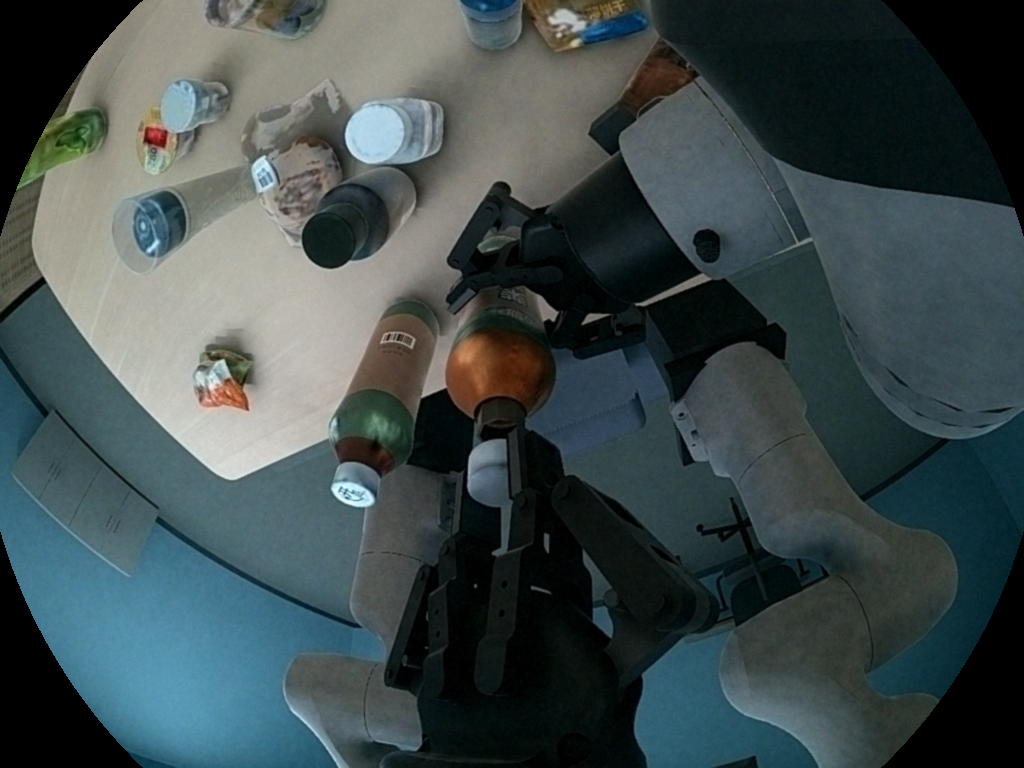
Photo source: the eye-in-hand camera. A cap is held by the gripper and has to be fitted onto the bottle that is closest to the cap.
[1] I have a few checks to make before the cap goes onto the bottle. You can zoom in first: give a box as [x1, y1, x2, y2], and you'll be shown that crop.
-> [440, 400, 550, 510]
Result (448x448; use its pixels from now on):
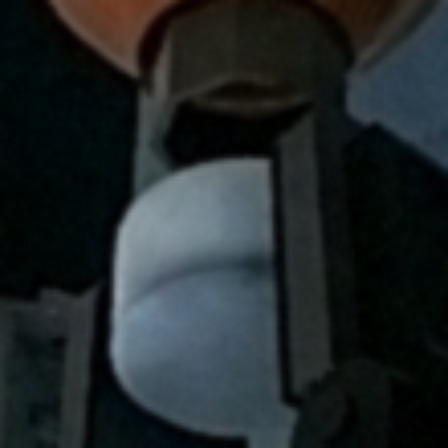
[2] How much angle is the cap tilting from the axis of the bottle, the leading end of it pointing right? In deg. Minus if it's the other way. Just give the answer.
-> -1
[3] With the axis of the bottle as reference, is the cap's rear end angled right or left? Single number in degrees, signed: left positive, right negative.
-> -1
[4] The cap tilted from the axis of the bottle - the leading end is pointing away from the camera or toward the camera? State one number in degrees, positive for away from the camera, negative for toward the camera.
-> 4
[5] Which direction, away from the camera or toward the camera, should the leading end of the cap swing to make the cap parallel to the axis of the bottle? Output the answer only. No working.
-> toward
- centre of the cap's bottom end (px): [246, 245]
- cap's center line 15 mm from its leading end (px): [250, 348]
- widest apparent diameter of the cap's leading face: 258 px
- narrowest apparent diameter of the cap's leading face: 172 px
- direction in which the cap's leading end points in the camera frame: [-0.05, -0.59, 0.81]
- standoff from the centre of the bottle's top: 16.1 mm
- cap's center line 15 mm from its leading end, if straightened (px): [246, 354]
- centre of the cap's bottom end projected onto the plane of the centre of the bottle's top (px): [246, 140]
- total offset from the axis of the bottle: 0.2 mm
